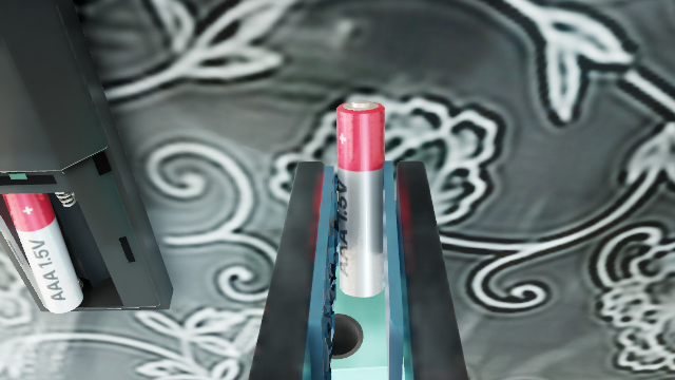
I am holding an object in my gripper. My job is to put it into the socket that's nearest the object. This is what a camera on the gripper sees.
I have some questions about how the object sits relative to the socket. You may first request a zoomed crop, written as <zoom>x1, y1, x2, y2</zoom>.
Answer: <zoom>160, 40, 490, 370</zoom>
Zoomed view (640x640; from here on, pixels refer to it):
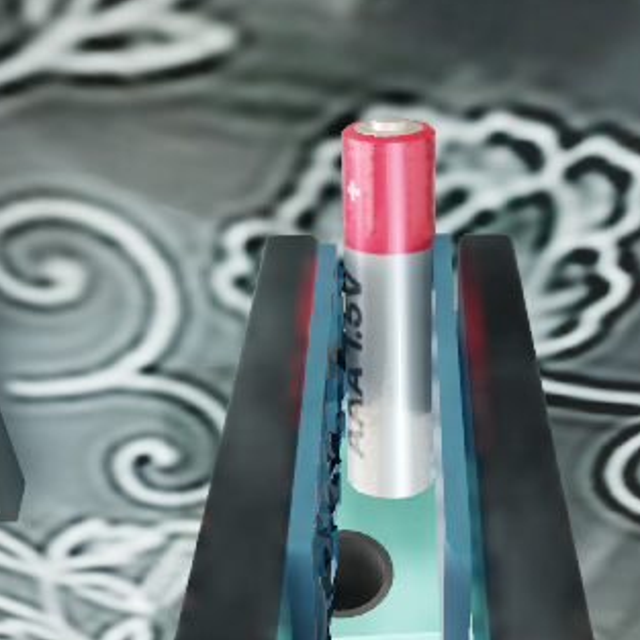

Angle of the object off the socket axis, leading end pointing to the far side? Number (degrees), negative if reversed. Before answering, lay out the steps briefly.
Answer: Leading end at (390,482)
30 mm back along its center line: (389,243)
If it were straight, that would be at (387,307)
The difference has a component of 82.7 px to the far side
At about 6.45 px/mm, that's 82.7 / 6.45 = 12.8 mm
Its back end leans asin(12.8 / 30) = 25° that way, so its leading end points to the near side
So: -25

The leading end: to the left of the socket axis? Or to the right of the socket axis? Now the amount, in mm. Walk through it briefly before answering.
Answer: Leading end at (390,482), socket at (341,573)
Gap along the axis ≈ 20.1 mm
Pushed straight in, it lands at (392,576)
Its miss has a component of 50.7 px right
Scale that way ≈ 7.67 px/mm
Offset = 50.7 / 7.67 = 6.6 mm
So: right, 6.6 mm

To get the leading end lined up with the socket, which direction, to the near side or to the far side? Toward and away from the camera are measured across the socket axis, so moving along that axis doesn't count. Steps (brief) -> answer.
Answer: Leading end at (390,482), socket at (341,573)
Gap along the axis ≈ 20.1 mm
Pushed straight in, it lands at (392,576)
Its miss has a component of 5.3 px to the near side
Scale that way ≈ 6.55 px/mm
Offset = 5.3 / 6.55 = 0.8 mm
So: far side

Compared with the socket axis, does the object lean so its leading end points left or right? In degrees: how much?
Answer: left, 1 deg

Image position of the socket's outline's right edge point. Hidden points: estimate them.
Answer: (385,571)

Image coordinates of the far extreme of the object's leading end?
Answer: (388,462)

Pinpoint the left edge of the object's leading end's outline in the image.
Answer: (347,483)

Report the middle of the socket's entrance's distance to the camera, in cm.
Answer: 18.3 cm

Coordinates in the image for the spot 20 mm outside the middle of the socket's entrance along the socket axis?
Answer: (335,479)

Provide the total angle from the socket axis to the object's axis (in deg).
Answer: 25 deg
